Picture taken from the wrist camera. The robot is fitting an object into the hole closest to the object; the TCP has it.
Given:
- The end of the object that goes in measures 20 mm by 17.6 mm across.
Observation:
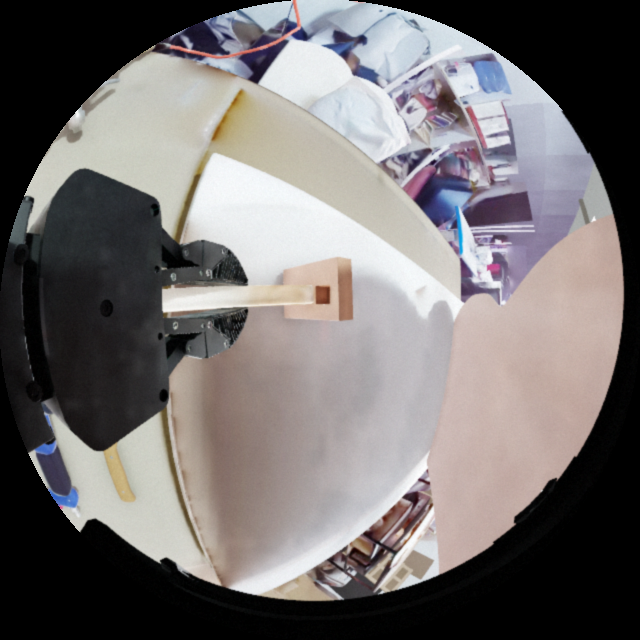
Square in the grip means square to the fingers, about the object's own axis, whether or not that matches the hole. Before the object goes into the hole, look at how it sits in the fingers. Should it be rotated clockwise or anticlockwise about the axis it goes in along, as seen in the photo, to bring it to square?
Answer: It should be rotated clockwise.

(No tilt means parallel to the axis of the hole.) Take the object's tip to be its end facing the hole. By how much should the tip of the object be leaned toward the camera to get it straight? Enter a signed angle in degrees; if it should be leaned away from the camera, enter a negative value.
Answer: -12°

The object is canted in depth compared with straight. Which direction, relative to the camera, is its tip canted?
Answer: Toward the camera

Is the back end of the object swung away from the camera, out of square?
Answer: Yes

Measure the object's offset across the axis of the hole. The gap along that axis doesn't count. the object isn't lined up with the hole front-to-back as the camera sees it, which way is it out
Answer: back, away from the camera

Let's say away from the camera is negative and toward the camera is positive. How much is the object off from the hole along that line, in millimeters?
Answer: -14.8 mm
